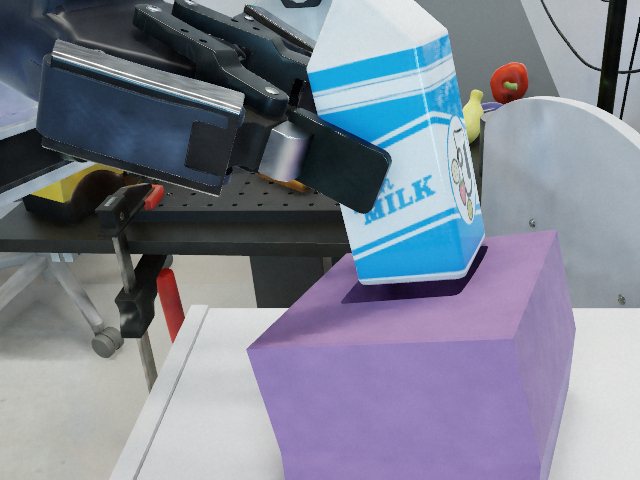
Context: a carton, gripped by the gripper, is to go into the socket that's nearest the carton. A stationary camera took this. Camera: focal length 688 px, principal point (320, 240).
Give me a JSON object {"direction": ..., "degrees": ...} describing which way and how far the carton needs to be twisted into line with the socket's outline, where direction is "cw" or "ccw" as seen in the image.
{"direction": "cw", "degrees": 2}
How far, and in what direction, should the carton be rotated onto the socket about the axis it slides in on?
2 degrees clockwise
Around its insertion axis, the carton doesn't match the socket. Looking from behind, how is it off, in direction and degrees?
Counter-clockwise by 2°
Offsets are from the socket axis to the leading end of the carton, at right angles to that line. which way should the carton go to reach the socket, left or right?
left
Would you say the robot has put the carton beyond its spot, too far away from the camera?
Yes
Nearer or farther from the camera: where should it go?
nearer
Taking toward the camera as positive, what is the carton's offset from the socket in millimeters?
-4.6 mm
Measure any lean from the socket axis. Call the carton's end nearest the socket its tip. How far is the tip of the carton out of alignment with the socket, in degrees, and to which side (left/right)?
2 degrees, left
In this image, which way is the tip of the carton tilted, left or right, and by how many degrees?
Left, 2 degrees
